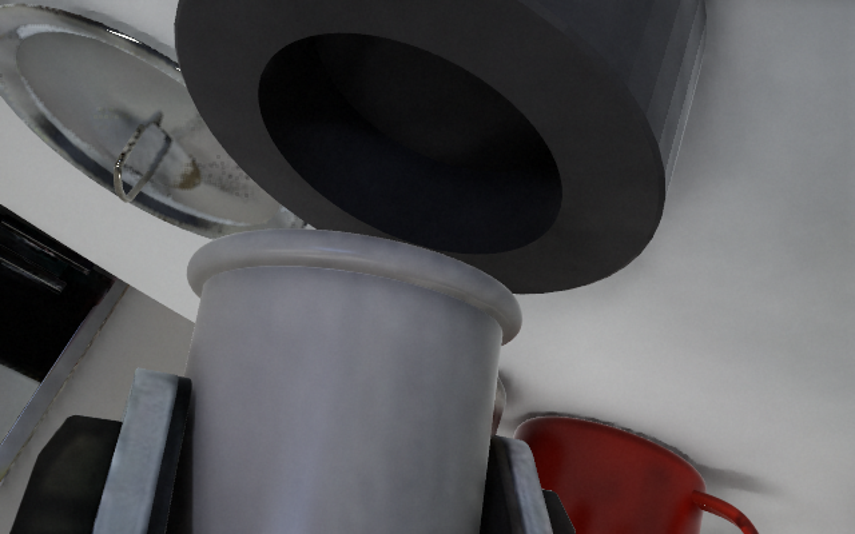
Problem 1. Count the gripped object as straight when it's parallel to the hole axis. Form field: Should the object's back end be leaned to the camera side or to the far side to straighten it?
The back end should be leaned 4° to the camera side.
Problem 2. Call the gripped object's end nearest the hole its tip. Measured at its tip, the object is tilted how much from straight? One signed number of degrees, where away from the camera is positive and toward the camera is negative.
-4°
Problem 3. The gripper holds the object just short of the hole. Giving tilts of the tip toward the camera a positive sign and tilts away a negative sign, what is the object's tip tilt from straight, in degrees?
+4°
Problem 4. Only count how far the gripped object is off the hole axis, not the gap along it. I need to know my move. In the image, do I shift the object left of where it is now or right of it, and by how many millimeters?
Left of it, 2.1 mm
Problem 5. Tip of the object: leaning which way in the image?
Left
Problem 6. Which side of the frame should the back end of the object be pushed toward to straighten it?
Left
